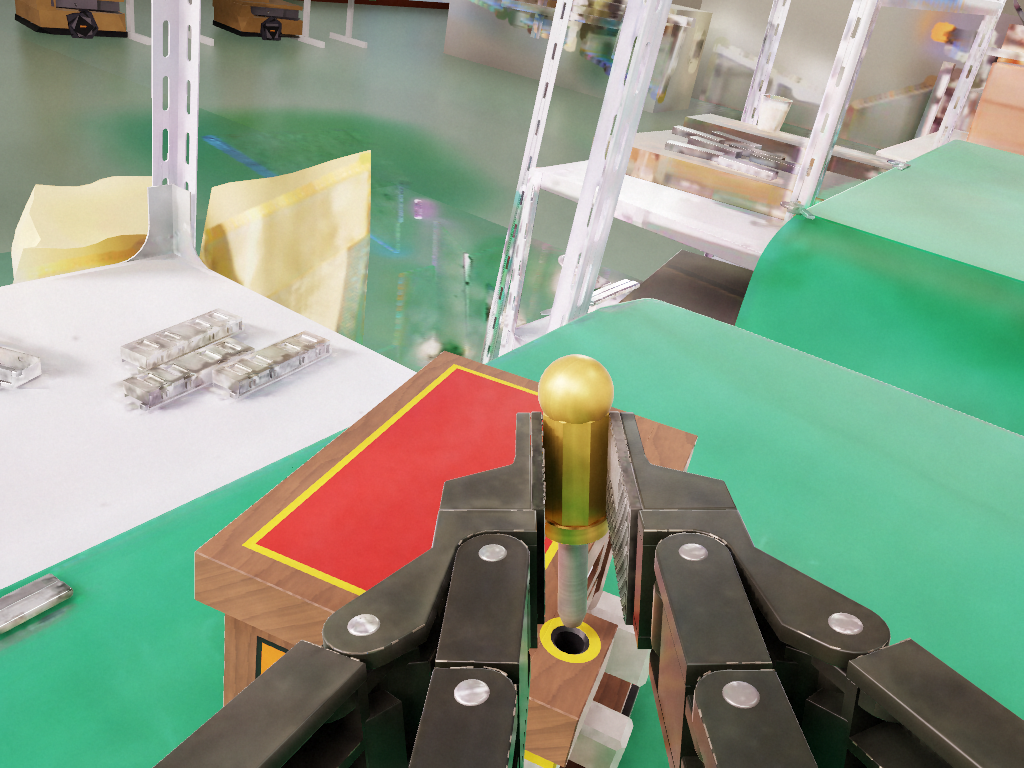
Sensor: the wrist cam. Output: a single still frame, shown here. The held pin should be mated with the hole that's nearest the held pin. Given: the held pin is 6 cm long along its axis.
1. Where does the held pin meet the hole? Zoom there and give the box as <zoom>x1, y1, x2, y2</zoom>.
<zoom>480, 510, 650, 680</zoom>
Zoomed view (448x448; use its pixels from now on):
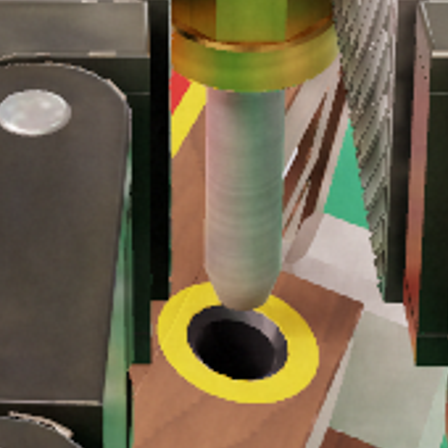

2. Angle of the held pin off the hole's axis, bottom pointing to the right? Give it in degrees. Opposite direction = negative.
+11.0

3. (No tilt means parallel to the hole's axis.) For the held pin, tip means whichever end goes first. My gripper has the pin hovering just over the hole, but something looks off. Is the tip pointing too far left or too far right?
Too far right.

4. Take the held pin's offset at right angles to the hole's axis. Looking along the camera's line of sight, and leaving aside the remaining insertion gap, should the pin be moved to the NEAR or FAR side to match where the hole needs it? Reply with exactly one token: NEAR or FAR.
NEAR
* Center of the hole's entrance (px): (237, 340)
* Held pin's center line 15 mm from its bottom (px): (245, 140)
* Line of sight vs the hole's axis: 47.3 deg
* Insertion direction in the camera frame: [-0.17, 0.87, 0.46]
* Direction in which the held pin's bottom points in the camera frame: [0.02, 0.91, 0.41]
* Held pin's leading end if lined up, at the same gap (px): (245, 312)
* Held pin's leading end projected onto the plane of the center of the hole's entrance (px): (234, 324)
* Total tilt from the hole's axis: 11.1 deg
